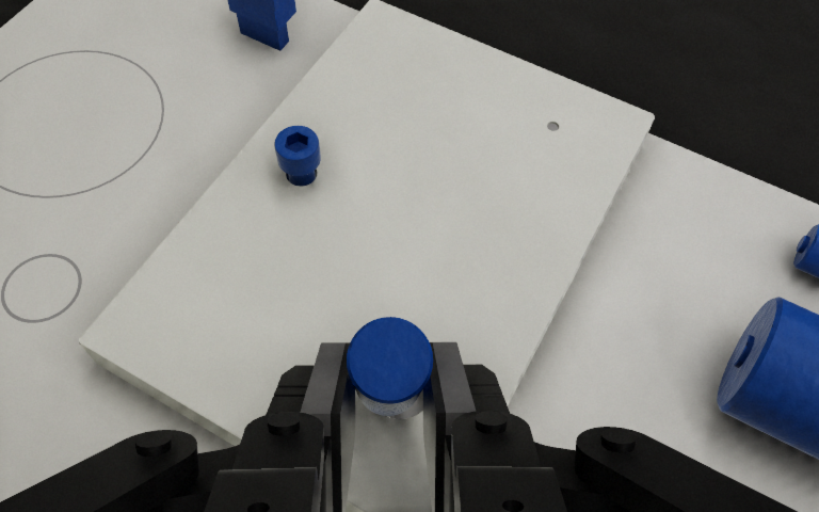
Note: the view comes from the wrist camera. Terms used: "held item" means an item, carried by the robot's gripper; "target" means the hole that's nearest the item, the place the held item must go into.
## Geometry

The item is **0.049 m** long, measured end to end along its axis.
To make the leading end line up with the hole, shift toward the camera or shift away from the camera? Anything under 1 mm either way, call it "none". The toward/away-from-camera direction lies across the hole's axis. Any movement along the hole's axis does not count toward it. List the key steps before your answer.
Leading end at [388, 382], hole at [399, 385]
Gap along the axis ≈ 6.0 mm
Pushed straight in, it lands at [388, 391]
Its miss has a component of 5.8 px toward the camera
Scale that way ≈ 3.79 px/mm
Offset = 5.8 / 3.79 = 1.5 mm
=> away

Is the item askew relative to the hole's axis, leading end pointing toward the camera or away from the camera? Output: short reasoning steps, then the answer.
If it were straight, the item would be seen about 21° from end-on
It's seen about 5° from end-on
Its top leans 21 - 5 = 16° toward the camera, so its leading end points away from the camera
=> away
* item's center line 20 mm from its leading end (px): [388, 374]
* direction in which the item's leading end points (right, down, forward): [-0.03, 0.25, 0.97]
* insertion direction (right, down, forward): [-0.02, 0.50, 0.86]
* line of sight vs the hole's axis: 21°
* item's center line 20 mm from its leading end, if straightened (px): [388, 350]
